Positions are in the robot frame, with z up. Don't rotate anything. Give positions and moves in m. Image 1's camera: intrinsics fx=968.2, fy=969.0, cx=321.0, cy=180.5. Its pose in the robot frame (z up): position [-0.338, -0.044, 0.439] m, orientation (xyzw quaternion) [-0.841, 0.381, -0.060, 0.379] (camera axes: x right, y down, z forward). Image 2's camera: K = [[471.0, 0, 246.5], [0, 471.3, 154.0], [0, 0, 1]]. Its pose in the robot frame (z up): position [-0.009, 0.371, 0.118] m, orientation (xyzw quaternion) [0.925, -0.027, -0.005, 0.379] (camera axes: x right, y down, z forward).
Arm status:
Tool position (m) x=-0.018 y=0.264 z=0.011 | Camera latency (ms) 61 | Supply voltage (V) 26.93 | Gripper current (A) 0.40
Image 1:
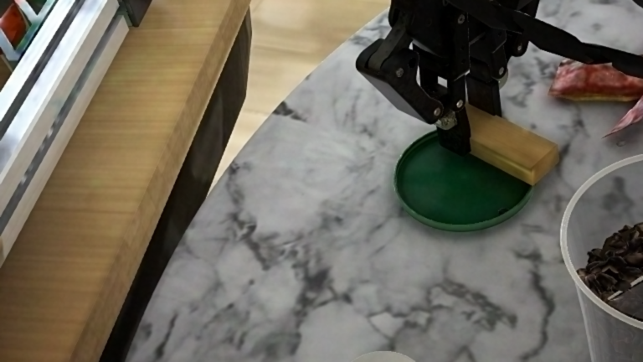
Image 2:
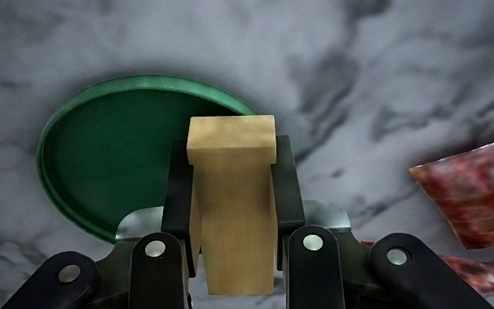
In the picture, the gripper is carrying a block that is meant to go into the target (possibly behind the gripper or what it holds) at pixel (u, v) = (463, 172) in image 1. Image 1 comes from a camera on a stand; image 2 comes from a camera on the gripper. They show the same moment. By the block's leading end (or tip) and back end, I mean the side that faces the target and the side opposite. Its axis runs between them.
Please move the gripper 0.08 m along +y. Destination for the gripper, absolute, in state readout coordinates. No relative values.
x=-0.018 y=0.344 z=0.011
